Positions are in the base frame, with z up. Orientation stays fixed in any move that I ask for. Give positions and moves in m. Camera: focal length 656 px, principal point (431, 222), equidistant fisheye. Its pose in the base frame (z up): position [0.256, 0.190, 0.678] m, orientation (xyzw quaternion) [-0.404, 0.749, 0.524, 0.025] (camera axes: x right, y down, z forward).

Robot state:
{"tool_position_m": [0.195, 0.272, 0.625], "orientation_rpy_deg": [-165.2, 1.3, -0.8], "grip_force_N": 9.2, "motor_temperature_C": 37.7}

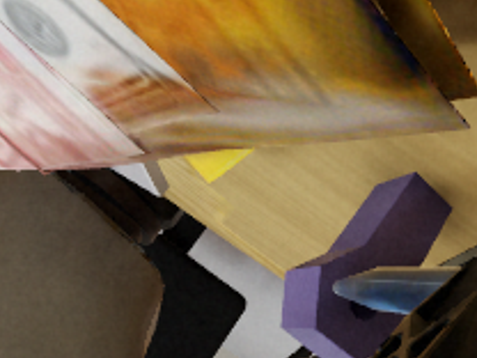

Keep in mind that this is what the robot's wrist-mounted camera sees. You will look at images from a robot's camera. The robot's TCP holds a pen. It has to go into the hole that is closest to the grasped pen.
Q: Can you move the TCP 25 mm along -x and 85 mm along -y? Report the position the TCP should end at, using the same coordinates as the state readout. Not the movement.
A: [0.170, 0.187, 0.625]
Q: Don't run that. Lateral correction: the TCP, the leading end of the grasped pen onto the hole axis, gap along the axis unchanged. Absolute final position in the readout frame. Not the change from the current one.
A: [0.186, 0.272, 0.623]
